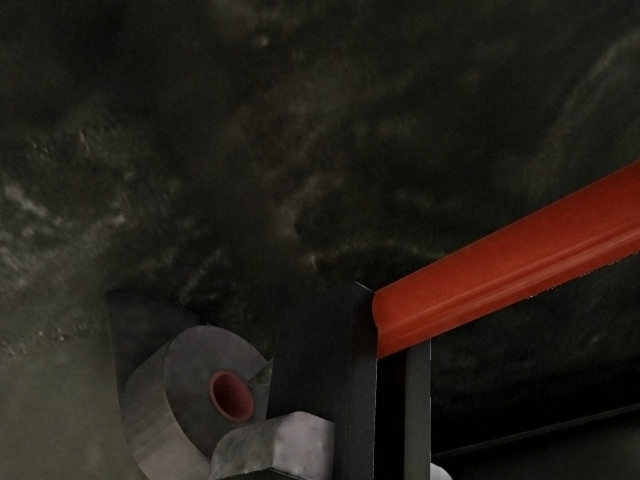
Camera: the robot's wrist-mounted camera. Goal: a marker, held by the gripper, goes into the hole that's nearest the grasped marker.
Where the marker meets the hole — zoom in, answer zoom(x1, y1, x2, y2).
zoom(190, 360, 290, 460)
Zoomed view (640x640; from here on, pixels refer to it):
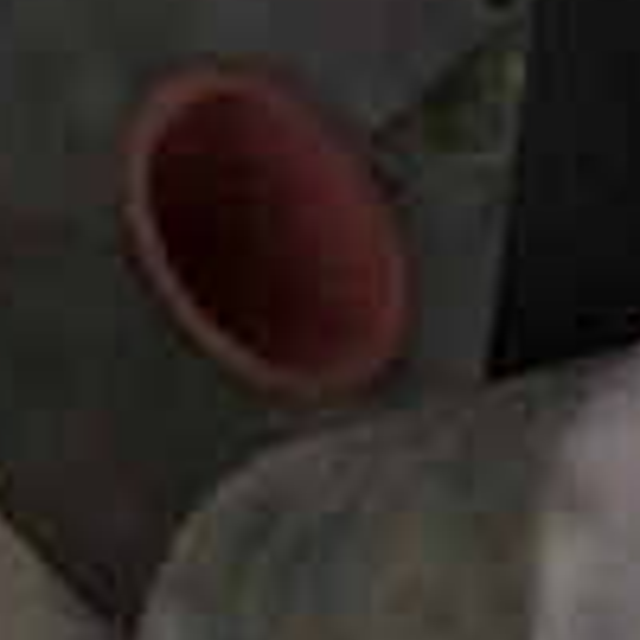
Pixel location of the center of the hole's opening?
(269, 229)
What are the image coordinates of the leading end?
(378, 154)
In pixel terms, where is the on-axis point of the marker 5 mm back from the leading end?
(468, 113)
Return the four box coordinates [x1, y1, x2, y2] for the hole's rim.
[149, 95, 385, 369]
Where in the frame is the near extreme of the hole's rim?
(186, 291)
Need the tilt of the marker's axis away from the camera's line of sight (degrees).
42.4 deg
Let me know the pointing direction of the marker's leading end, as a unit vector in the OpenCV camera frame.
[-0.69, 0.41, 0.60]
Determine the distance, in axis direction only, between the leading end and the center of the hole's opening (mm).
7.6 mm
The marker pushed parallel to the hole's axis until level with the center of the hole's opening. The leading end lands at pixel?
(244, 253)
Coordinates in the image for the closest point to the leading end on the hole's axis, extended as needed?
(403, 130)
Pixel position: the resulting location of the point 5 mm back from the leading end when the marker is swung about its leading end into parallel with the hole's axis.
(470, 86)
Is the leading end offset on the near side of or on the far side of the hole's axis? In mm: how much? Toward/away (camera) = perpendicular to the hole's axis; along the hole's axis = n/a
near side, 1.9 mm
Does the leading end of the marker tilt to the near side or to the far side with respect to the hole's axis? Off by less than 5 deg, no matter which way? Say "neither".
far side
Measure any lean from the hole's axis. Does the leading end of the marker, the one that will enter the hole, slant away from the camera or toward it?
away
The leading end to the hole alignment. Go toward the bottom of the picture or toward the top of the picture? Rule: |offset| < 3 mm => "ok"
ok
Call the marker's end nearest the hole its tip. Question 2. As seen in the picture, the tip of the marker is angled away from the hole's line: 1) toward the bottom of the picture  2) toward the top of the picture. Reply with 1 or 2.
2
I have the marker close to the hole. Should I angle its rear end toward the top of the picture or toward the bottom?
Top
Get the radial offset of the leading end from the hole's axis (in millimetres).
1.9 mm
